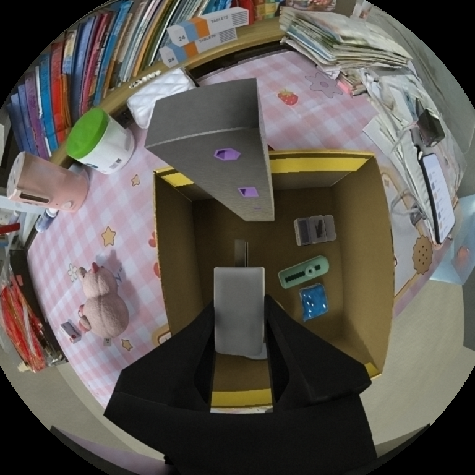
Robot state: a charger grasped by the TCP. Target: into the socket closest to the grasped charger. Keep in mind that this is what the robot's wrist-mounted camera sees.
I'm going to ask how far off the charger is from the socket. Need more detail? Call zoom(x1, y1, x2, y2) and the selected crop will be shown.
zoom(120, 160, 330, 370)
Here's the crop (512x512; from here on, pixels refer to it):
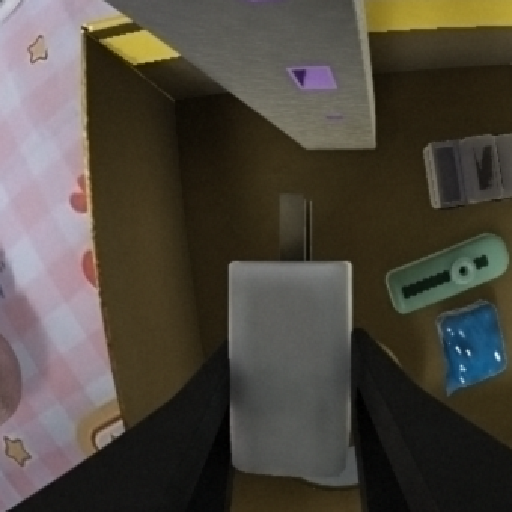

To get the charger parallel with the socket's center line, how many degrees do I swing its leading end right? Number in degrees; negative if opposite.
+1

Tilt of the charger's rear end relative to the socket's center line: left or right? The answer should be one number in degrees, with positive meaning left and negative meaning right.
-1

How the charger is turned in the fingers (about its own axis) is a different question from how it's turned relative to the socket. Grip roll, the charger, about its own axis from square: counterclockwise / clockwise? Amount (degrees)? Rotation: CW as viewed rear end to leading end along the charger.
Counterclockwise, 9 deg

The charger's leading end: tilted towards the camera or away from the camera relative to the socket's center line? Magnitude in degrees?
Away, 7 deg

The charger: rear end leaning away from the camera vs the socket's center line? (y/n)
No

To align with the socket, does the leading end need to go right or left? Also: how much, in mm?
Right, 4.2 mm

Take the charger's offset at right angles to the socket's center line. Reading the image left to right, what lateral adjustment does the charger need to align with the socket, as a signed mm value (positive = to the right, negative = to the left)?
+4.2 mm

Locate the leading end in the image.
(296, 197)

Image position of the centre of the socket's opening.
(313, 78)

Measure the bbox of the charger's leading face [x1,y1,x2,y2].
[278, 192, 311, 201]

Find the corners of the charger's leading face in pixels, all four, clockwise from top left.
(278, 193), (304, 192), (311, 200), (288, 201)

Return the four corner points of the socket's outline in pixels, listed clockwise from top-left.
(290, 70), (325, 68), (333, 86), (303, 87)

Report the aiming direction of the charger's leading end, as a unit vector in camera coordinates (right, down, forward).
[0.00, -0.99, 0.17]

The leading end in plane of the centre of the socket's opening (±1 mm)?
No

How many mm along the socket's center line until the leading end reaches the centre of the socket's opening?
29.4 mm

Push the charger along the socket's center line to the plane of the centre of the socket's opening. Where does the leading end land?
(297, 81)

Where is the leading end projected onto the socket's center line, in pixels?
(312, 197)
